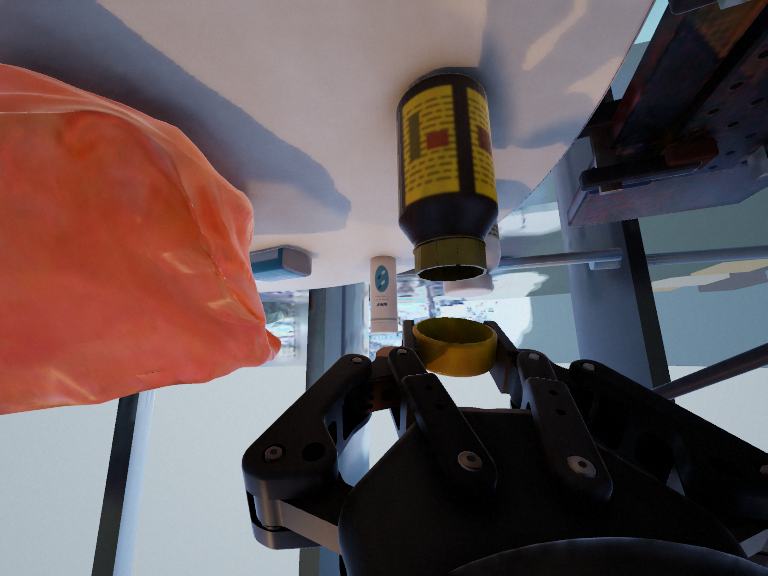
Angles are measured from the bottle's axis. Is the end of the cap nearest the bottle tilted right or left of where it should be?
right

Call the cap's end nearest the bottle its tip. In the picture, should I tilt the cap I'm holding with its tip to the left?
Yes

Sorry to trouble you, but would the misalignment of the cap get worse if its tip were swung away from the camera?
No

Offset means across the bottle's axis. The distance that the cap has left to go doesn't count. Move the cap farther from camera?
No

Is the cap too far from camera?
Yes
